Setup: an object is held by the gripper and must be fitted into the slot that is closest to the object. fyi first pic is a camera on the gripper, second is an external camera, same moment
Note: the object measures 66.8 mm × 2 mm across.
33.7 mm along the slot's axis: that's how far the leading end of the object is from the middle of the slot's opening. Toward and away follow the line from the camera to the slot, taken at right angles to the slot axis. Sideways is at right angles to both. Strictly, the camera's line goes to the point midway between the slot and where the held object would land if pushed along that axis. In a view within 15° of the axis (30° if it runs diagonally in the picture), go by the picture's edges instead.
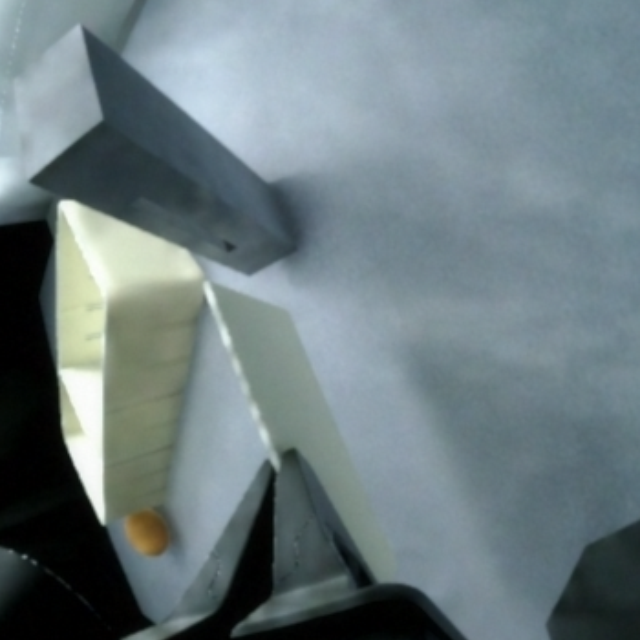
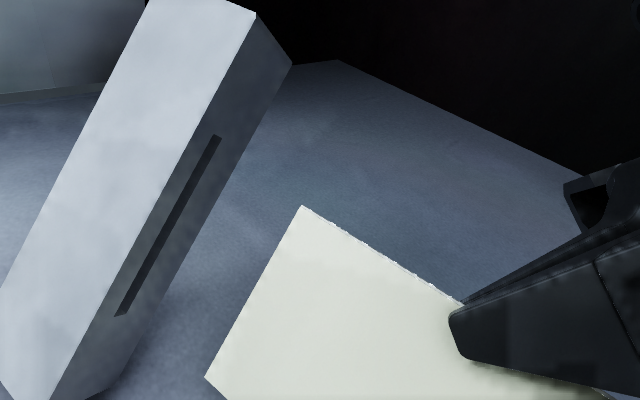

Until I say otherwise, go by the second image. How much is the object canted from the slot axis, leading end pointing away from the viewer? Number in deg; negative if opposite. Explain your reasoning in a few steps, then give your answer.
Leading end at [252, 291]
50 mm back along its center line: [384, 393]
If it were straight, that would be at [384, 393]
The difference has a component of 0.3 px toward the viewer
At about 0.52 px/mm, that's 0.3 / 0.52 = 0.6 mm
Its back end leans asin(0.6 / 50) = 1° that way, so its leading end points away from the viewer
So: 1

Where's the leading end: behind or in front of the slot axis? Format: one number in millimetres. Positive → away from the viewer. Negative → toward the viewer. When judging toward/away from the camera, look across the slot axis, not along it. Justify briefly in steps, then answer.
The second image: leading end at [252, 291], slot at [168, 227]
The first image: leading end at [252, 298], slot at [191, 229]
Let g be the gap along the axis, d the offset away from the second image's camera, and s the offset downward in the second image
s ≈ -0.5 mm
In the second image it looks 33.8 mm out along the axis: 0.81 g + 0.59 d = 33.8
In the first image it looks 11.2 mm across the axis (right is positive): 1.0 d - 0.03 s = 11.2
Solving: g = 33.6 mm, d = 11.2 mm
So: 11.2

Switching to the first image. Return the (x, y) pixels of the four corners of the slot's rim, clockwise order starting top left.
[129, 204], [141, 196], [237, 247], [228, 252]

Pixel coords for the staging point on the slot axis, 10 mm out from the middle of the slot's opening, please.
[199, 252]

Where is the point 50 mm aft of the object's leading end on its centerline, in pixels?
[307, 433]

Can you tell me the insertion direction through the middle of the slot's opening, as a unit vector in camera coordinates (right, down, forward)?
[-0.40, -0.89, 0.20]

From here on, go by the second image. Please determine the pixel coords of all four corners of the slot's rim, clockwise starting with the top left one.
[213, 133], [222, 138], [126, 313], [113, 317]

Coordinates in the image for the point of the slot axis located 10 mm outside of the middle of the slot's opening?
[188, 243]

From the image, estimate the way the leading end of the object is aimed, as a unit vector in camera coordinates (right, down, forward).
[-0.81, -0.49, 0.32]

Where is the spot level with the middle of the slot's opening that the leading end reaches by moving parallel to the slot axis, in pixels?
[183, 238]

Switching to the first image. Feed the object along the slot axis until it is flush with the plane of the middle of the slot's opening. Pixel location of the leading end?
[219, 218]
